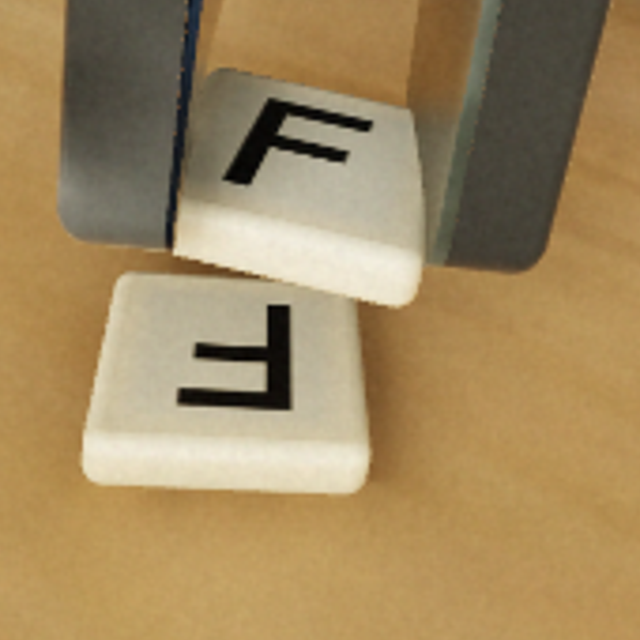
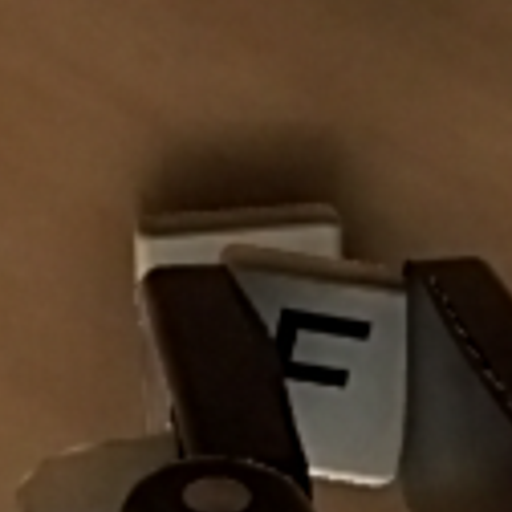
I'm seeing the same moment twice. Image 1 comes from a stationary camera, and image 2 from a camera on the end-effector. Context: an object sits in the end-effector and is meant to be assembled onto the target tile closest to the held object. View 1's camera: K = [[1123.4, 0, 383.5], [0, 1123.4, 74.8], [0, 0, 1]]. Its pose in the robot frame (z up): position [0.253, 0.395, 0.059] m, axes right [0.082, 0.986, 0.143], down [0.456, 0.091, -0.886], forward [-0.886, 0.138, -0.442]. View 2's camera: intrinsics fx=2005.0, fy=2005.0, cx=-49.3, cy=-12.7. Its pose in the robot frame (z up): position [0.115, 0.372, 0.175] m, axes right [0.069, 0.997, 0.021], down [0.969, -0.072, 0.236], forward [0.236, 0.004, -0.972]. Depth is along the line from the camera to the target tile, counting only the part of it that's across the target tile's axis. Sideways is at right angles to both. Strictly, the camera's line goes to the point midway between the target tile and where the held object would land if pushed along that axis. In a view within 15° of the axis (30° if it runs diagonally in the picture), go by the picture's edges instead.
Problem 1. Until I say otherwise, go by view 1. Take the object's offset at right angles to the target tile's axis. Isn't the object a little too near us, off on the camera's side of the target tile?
No
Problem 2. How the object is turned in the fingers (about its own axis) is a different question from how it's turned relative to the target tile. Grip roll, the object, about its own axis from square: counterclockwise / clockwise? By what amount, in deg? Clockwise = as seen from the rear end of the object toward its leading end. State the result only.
12.4° clockwise
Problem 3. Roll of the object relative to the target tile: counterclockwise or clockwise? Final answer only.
Clockwise
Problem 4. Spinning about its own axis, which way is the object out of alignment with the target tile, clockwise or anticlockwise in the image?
It's out clockwise.
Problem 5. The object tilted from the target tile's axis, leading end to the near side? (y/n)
No
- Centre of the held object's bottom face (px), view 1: [297, 200]
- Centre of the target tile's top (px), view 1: [235, 351]
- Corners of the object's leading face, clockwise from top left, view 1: [208, 105], [449, 160], [410, 319], [113, 248]
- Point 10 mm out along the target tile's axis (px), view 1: [247, 236]
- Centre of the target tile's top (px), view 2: [244, 318]
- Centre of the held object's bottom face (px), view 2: [303, 354]
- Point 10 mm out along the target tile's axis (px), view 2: [262, 364]
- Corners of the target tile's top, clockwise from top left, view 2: [135, 228], [344, 213], [349, 406], [145, 421]
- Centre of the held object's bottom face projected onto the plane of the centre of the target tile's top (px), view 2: [278, 299]
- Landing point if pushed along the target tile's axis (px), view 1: [279, 339]
